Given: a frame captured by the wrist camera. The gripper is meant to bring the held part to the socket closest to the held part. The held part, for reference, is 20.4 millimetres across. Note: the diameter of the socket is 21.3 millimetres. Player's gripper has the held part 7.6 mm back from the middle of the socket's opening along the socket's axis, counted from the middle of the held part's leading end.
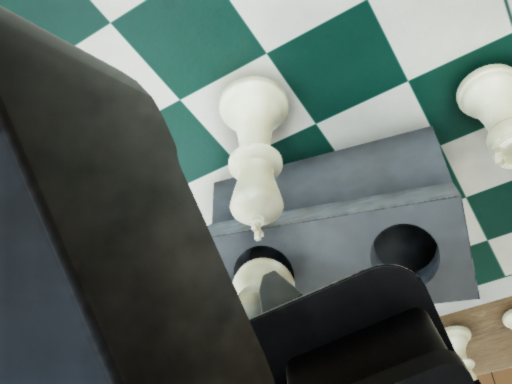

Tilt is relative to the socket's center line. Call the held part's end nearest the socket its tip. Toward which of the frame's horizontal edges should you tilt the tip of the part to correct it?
Toward the top edge
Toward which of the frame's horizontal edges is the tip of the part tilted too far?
Toward the bottom edge
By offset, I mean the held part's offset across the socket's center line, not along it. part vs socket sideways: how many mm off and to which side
2.2 mm, right
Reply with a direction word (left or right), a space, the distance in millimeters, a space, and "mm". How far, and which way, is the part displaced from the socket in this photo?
right 2.2 mm
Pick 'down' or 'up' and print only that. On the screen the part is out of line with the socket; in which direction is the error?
down
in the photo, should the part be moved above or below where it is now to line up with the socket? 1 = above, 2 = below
1
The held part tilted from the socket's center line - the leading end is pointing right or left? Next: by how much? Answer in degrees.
Left, 8.2°
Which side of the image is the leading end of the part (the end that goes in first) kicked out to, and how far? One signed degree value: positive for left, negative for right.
8.2°
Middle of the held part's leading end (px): (264, 287)
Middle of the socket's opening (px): (263, 276)
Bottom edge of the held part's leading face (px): (263, 318)
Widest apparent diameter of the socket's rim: 63 px
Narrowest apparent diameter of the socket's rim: 58 px
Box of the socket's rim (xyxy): [233, 245, 294, 306]
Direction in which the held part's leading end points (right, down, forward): [0.12, -0.09, 0.99]
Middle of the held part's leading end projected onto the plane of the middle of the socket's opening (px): (269, 281)
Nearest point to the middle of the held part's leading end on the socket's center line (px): (257, 283)
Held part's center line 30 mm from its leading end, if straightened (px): (236, 320)
